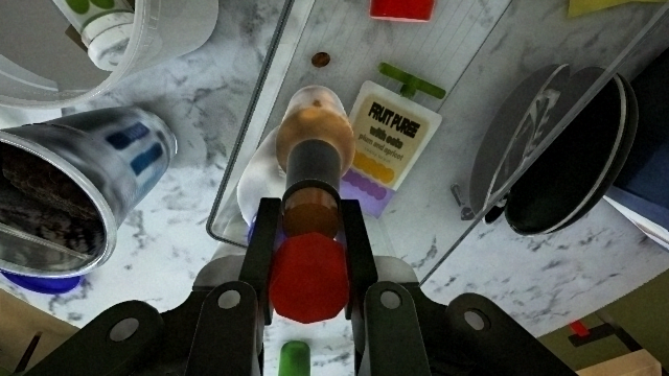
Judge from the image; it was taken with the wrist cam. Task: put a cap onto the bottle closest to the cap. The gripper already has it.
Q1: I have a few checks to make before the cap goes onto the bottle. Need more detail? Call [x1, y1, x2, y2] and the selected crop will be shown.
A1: [220, 170, 380, 330]
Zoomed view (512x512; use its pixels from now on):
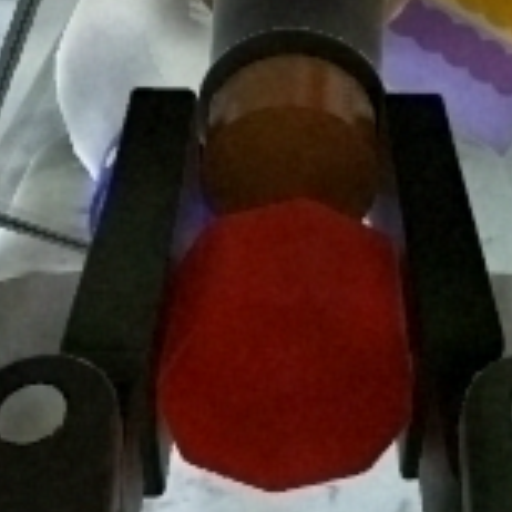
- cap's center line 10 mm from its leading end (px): (290, 371)
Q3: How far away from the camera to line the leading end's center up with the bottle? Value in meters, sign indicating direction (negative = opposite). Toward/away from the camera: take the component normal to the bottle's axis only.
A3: -0.005
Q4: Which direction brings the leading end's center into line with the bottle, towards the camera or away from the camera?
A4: towards
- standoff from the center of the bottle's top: 0.013 m
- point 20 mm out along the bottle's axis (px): (287, 314)
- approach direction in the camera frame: [-0.06, -0.49, 0.87]
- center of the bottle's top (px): (290, 180)
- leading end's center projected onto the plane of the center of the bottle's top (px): (292, 214)
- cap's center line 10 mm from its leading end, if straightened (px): (288, 377)
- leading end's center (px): (290, 297)
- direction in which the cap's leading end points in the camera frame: [-0.07, -0.43, 0.90]
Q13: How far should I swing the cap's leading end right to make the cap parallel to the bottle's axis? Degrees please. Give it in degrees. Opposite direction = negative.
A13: 1
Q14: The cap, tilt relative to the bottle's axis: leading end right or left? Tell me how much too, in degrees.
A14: left, 1°
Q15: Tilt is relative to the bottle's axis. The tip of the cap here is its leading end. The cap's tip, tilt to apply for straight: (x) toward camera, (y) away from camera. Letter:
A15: x
